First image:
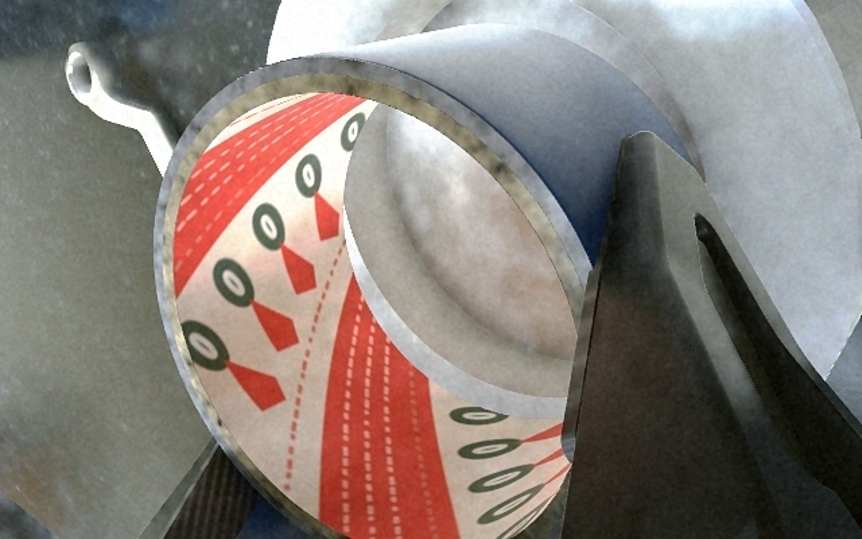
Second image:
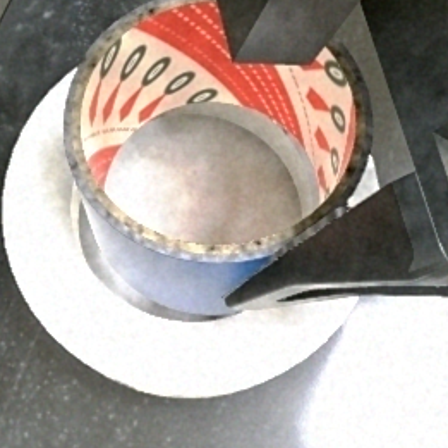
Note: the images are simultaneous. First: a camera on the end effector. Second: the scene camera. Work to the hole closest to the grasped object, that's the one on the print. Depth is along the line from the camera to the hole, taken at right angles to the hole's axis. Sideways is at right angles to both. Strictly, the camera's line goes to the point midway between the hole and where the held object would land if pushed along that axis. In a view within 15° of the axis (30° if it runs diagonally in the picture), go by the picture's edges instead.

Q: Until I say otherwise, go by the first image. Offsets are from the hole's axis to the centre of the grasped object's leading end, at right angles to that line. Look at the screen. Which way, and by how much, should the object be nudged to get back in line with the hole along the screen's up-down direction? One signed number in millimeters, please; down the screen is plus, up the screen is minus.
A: -6.5 mm

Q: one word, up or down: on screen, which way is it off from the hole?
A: down

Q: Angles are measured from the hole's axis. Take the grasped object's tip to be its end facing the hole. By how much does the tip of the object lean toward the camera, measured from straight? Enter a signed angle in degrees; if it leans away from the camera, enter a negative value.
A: -6°
